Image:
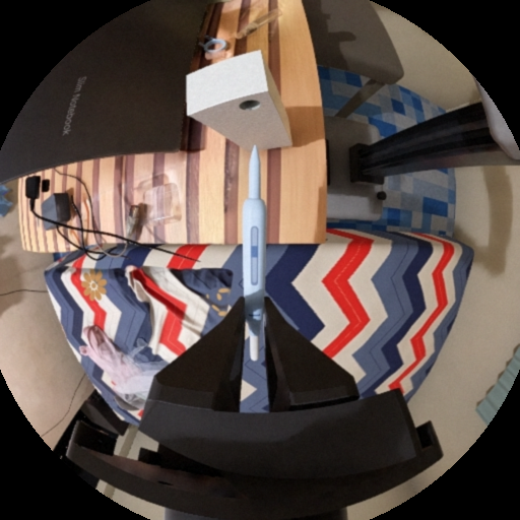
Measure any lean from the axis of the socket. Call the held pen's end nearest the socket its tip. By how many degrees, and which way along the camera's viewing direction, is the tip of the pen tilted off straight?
4.3° toward the camera

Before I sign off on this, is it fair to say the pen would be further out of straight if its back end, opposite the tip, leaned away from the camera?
Yes

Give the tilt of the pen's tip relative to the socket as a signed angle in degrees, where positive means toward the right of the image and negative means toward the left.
+7.2°

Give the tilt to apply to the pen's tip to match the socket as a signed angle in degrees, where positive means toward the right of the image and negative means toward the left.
-7.2°
